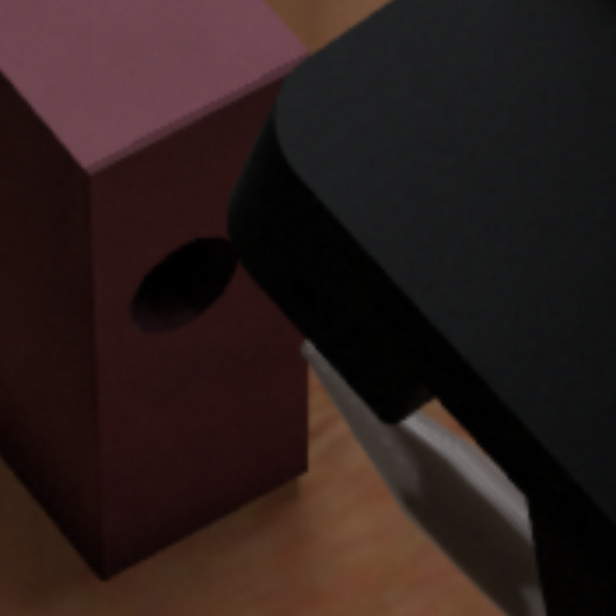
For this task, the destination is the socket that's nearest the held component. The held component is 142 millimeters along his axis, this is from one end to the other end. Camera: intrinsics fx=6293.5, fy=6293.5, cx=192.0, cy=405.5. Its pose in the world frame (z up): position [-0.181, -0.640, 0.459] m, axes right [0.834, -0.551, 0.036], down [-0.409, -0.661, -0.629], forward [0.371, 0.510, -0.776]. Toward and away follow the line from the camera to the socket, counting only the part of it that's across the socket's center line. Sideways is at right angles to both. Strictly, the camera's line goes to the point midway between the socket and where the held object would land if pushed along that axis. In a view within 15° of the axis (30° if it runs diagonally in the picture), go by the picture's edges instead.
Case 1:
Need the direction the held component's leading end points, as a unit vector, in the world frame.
[-0.17, 0.97, 0.17]
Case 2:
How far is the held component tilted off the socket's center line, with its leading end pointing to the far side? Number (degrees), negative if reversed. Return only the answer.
-13
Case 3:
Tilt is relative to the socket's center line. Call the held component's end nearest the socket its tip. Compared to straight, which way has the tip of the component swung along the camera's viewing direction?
Toward the camera
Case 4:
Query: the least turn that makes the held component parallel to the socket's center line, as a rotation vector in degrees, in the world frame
[-10, 0, -10]
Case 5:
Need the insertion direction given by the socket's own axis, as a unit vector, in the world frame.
[0.00, 1.00, 0.00]
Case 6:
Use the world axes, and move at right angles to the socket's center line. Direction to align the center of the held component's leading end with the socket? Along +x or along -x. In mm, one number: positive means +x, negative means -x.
-1.2
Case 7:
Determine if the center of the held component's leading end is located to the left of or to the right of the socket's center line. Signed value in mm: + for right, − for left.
4.3
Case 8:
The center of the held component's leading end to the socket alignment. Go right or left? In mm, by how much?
left, 4.3 mm
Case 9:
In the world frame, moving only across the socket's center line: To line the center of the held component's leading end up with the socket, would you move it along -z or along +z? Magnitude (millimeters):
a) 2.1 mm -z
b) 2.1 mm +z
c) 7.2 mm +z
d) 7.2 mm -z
d
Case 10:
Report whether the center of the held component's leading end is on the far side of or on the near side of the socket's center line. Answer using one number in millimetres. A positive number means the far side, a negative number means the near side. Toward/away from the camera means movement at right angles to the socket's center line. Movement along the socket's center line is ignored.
-5.9
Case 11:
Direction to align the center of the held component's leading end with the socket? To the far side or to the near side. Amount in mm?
far side, 5.9 mm
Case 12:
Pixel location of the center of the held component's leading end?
(304, 345)
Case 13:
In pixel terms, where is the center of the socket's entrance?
(183, 285)
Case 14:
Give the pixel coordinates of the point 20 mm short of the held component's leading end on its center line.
(476, 516)
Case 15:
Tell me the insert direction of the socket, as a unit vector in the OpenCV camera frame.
[-0.55, -0.66, 0.51]
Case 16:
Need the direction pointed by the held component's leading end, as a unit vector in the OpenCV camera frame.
[-0.67, -0.68, 0.30]
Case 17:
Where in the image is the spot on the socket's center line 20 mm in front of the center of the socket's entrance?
(321, 448)
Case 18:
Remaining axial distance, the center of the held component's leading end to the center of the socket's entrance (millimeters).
15.1 mm
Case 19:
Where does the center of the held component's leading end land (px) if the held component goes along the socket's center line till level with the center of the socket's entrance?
(199, 222)
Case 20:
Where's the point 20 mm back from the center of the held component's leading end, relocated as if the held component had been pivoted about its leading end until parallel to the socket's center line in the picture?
(447, 513)
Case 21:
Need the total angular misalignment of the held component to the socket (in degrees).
14°
